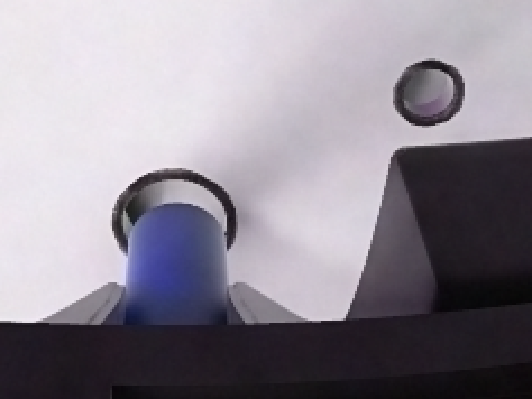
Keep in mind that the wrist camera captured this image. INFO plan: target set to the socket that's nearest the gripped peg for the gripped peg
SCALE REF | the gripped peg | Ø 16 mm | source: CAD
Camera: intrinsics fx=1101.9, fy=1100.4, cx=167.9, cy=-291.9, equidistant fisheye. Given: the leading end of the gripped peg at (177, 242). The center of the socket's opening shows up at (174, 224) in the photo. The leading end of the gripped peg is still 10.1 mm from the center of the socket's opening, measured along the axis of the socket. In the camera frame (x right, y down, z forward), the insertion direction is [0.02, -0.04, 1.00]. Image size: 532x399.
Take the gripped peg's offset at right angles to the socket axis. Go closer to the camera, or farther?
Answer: Farther.
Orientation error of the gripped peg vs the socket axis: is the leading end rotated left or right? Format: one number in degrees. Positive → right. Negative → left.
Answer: 0
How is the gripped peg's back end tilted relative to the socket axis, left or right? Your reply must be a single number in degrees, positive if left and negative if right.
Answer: 0
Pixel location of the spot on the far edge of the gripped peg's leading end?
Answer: (176, 282)
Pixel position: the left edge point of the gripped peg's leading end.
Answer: (128, 241)
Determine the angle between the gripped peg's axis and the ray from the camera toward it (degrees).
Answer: 29 degrees
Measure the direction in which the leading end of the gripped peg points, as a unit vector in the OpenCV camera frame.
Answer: [0.01, -0.02, 1.00]
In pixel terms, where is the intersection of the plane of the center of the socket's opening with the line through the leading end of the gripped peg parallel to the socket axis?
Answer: (177, 214)
